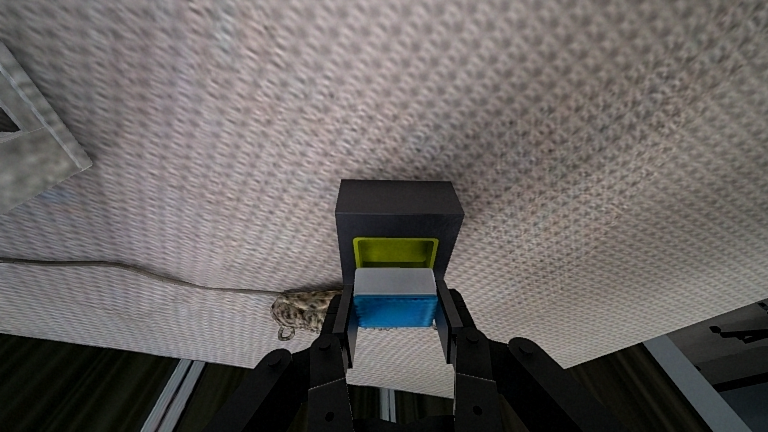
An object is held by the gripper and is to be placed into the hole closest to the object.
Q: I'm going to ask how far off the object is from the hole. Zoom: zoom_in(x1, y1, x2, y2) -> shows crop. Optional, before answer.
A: zoom_in(320, 200, 460, 340)
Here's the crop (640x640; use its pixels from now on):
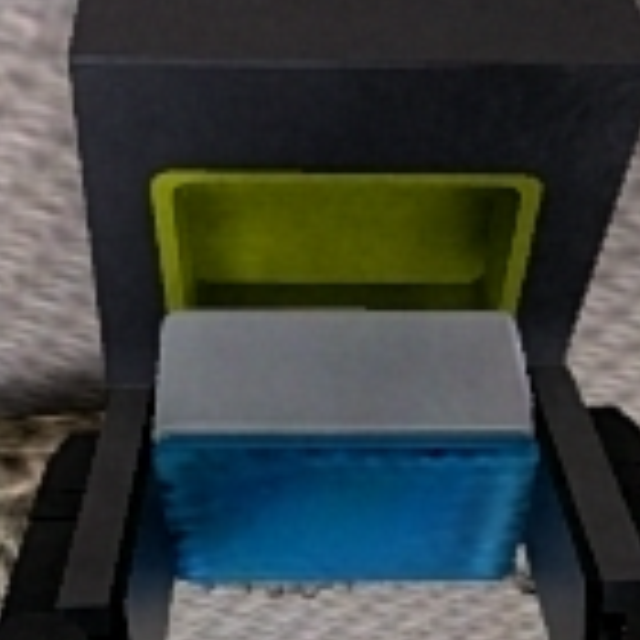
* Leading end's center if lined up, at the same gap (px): x=351, y=367

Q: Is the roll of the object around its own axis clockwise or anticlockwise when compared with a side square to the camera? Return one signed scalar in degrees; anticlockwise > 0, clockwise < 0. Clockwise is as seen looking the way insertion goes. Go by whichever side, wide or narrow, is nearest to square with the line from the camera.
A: -5
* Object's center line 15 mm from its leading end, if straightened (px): x=344, y=485
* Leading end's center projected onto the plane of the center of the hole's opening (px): x=331, y=283

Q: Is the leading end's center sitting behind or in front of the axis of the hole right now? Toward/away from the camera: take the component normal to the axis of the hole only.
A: Behind
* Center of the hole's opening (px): x=344, y=269
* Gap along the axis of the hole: 16 mm
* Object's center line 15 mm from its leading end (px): x=343, y=485
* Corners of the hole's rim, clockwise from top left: x=172, y=181, x=531, y=185, x=490, y=344, x=179, y=343
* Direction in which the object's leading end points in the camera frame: [-0.02, -0.65, 0.76]

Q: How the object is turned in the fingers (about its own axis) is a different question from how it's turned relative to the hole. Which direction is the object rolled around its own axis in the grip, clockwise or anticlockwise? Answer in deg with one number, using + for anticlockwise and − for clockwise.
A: -5
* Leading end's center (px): x=337, y=380
